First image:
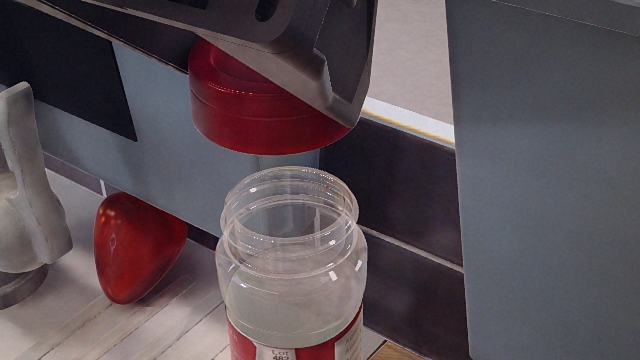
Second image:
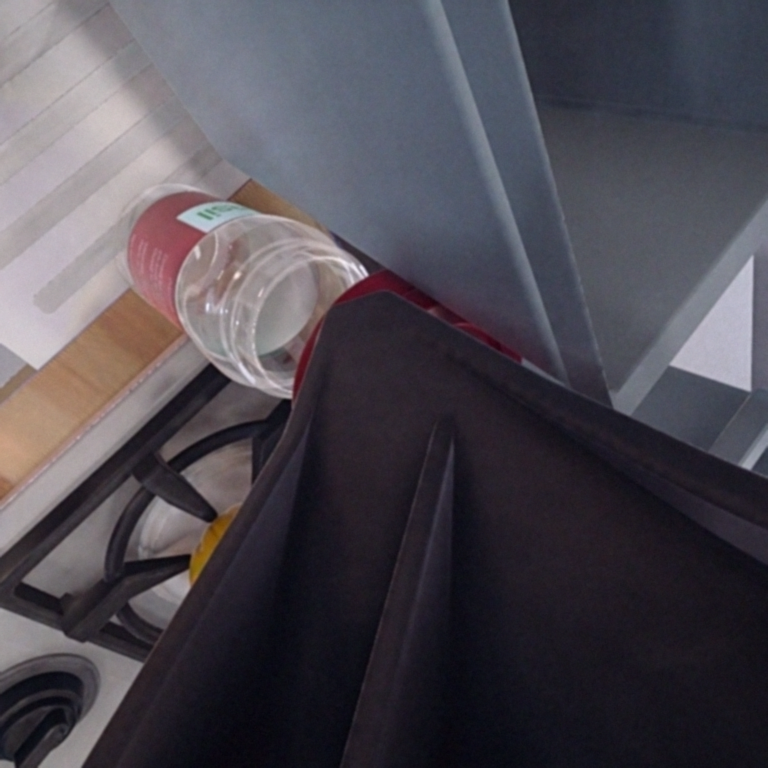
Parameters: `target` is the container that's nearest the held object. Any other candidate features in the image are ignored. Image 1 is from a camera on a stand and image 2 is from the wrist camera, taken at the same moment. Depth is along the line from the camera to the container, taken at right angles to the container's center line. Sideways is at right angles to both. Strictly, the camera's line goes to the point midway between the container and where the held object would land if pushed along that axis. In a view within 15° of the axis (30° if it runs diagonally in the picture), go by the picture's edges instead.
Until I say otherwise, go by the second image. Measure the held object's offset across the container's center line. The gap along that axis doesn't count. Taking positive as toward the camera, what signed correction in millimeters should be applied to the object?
-1.7 mm
